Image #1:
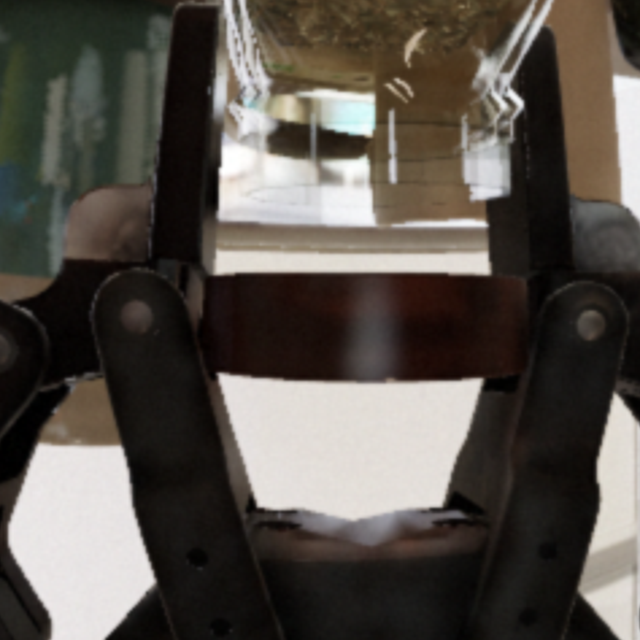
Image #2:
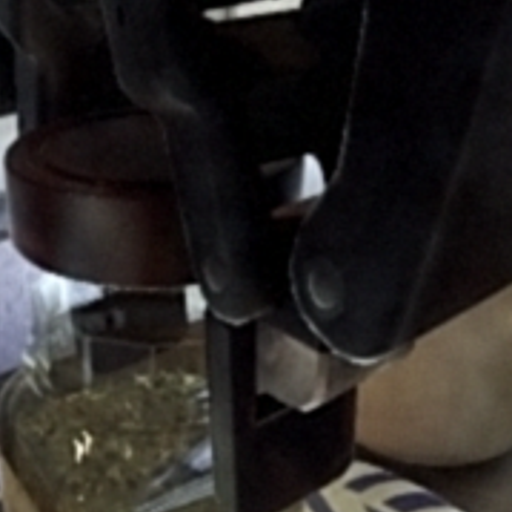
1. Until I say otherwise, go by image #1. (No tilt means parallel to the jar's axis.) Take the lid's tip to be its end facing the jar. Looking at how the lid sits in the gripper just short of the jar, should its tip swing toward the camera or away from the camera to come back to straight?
Its tip should swing 4° toward the camera.
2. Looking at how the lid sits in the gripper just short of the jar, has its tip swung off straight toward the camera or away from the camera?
Its tip has swung 4° away from the camera.
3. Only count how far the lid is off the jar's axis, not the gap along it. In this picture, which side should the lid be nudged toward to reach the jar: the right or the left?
It should be nudged toward the right.
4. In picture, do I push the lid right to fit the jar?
Yes
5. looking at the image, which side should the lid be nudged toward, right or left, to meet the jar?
right
